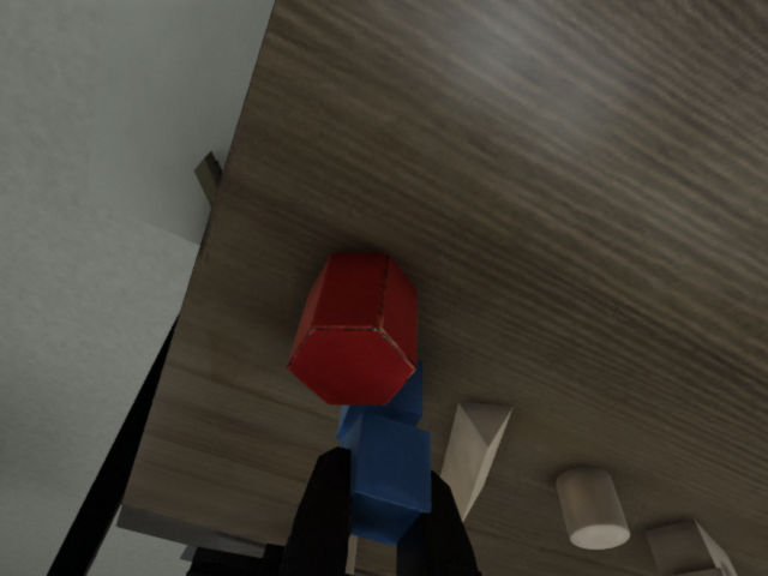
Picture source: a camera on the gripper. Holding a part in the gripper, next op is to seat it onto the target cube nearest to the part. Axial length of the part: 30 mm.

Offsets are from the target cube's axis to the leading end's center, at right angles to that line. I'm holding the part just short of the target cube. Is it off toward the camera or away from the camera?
It's off toward the camera.
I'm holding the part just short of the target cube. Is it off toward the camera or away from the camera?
It's off toward the camera.
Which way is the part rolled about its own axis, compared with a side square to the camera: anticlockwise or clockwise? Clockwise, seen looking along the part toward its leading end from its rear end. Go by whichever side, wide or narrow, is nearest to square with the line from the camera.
clockwise
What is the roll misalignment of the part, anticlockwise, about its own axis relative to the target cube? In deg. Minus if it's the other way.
-8.0
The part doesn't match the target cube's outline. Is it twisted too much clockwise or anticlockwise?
clockwise
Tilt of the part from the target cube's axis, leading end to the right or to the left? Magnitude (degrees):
right, 0.3 deg
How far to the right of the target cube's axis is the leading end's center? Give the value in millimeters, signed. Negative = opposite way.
2
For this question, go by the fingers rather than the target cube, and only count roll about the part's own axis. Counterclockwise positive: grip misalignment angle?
-7.5°
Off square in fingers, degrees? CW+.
+7.5°
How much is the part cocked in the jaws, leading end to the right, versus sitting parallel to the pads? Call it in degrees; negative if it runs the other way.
0.5
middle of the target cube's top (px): (377, 427)
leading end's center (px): (382, 440)
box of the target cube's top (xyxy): [335, 397, 423, 453]
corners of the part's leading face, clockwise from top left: (363, 409), (431, 431), (398, 467), (335, 448)
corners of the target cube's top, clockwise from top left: (352, 397), (423, 414), (400, 453), (335, 439)
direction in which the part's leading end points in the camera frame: [0.07, -0.62, 0.78]
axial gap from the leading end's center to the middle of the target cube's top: 11 mm
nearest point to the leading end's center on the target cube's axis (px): (375, 452)
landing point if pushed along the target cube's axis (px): (384, 414)
